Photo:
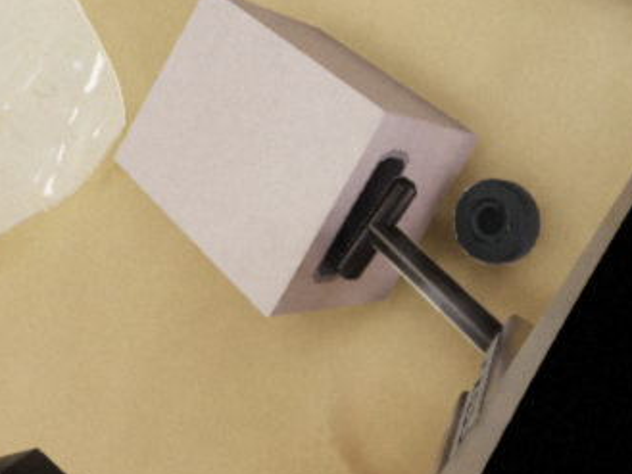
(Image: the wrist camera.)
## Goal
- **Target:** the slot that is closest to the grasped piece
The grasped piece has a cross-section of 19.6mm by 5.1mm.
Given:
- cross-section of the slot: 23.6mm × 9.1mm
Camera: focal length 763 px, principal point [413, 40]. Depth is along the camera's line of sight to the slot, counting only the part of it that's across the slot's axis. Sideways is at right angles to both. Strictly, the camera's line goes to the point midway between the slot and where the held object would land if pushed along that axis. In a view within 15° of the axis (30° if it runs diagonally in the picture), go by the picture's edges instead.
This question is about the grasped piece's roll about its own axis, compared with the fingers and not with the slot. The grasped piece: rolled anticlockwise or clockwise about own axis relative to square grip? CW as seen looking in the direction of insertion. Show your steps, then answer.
Across its leading end, its midline runs from [335, 267] to [400, 172]
Square in the fingers, that would run from [341, 268] to [395, 170]
So it's rolled about 10° clockwise
Final answer: clockwise
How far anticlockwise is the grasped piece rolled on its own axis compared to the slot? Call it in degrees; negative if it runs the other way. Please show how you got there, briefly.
Across its leading end, its midline runs from [335, 267] to [400, 172]
Matched to the slot, that would run from [339, 268] to [397, 171]
So it's rolled about 6° clockwise
Final answer: -6
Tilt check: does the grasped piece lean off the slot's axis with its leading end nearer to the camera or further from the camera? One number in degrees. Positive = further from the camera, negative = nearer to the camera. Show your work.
If it were straight, the grasped piece would be seen about 63° from end-on
It's seen about 57° from end-on
Its tail end leans 63 - 57 = 6° nearer to the camera, so its leading end points further from the camera
Final answer: 6
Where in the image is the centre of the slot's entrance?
[362, 217]
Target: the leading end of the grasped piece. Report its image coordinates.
[368, 220]
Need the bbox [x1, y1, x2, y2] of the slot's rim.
[312, 155, 409, 276]
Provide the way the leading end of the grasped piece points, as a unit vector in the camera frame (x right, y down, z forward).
[-0.65, -0.44, 0.63]
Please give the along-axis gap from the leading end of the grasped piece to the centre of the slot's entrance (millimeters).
1.1 mm
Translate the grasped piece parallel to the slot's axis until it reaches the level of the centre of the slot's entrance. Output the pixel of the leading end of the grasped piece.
[363, 216]
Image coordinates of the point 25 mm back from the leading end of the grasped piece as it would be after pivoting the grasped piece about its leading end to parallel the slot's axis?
[481, 313]
